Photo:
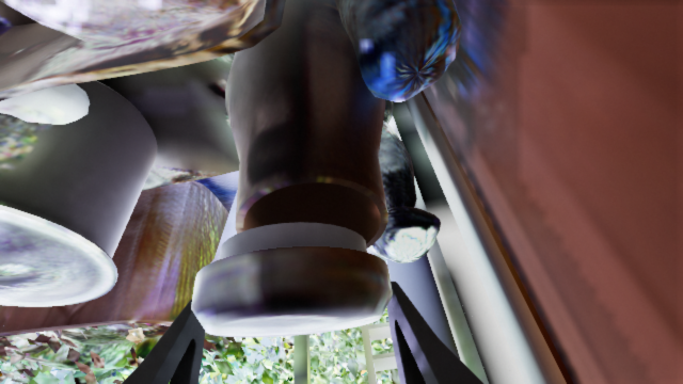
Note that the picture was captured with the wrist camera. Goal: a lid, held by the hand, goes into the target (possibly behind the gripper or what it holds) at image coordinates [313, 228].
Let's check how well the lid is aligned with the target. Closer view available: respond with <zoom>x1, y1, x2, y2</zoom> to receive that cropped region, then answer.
<zoom>170, 14, 540, 384</zoom>
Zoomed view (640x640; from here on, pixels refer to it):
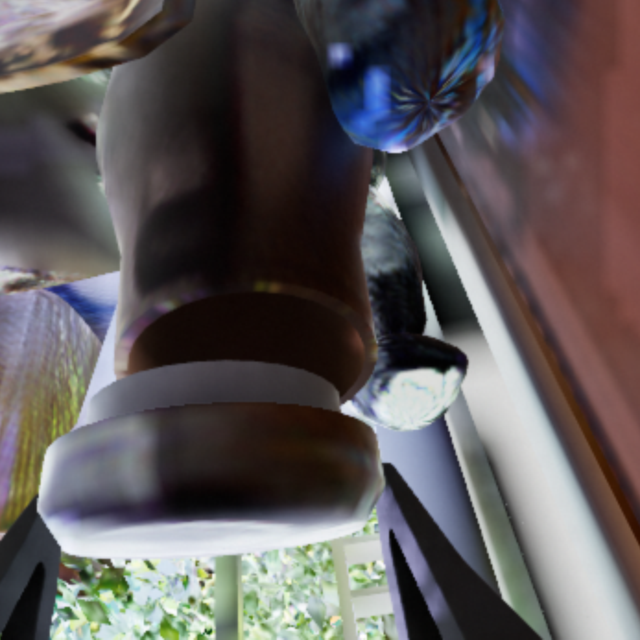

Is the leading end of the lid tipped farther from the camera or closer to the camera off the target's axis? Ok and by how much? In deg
10.9 degrees closer

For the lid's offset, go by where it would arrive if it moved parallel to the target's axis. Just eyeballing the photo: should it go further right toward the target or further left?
It should go further right.

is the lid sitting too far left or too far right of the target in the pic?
too far left

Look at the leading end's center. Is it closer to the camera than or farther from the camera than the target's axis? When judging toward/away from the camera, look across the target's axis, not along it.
Closer

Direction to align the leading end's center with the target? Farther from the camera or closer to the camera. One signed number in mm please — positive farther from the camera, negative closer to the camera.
8.9
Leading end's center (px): (218, 412)
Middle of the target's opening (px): (249, 371)
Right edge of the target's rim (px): (363, 366)
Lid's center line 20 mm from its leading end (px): (219, 488)
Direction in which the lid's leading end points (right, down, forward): [-0.09, -0.86, 0.50]

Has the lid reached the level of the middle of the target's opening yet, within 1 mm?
No
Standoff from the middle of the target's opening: 18.9 mm
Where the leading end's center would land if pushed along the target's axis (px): (218, 355)
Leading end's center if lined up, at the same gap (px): (252, 426)
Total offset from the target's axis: 12.8 mm
